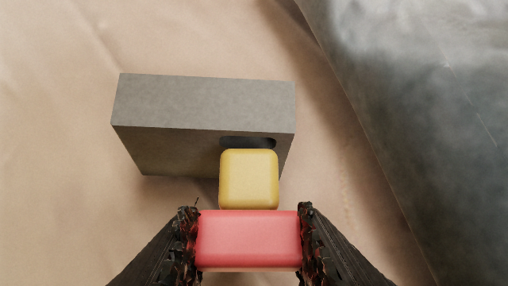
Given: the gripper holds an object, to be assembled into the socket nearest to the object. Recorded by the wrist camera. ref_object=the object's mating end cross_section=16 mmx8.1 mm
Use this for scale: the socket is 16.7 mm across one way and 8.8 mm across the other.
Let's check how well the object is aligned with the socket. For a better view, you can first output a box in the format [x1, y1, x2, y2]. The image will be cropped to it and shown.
[120, 76, 330, 286]
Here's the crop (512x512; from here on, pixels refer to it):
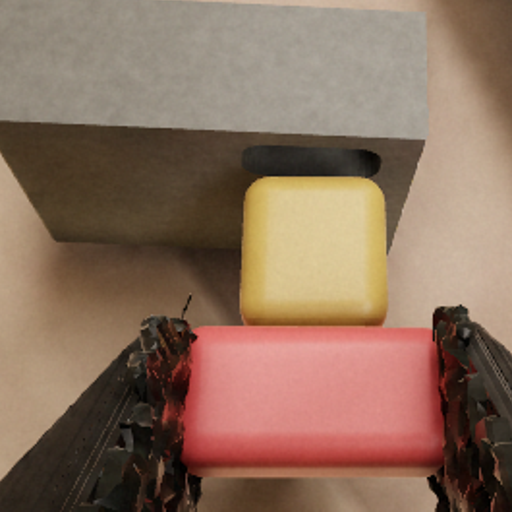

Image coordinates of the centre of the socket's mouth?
(310, 162)

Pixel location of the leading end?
(314, 183)

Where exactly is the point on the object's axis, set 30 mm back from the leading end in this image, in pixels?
(314, 448)

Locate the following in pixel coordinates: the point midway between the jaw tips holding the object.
(313, 363)

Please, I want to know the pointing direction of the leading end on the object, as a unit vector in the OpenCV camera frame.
[-0.01, -0.88, 0.47]

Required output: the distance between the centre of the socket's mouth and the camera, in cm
11.5 cm

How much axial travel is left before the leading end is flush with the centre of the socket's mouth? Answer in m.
0.003 m

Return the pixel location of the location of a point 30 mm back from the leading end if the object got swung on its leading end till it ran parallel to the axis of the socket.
(305, 452)

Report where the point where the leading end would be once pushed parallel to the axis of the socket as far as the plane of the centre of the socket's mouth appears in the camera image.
(315, 156)

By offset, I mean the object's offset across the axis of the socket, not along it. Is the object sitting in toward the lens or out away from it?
in

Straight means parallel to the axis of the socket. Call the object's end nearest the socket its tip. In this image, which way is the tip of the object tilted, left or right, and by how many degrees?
Left, 2 degrees

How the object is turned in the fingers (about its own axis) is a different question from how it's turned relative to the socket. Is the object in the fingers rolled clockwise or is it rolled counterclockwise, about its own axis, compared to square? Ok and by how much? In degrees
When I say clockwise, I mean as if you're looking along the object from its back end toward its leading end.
clockwise, 1°

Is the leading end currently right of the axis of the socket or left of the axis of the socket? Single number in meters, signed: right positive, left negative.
0.000

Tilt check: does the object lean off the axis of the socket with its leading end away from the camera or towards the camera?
away

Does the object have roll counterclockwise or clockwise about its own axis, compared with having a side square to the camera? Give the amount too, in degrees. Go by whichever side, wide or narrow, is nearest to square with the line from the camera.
0°
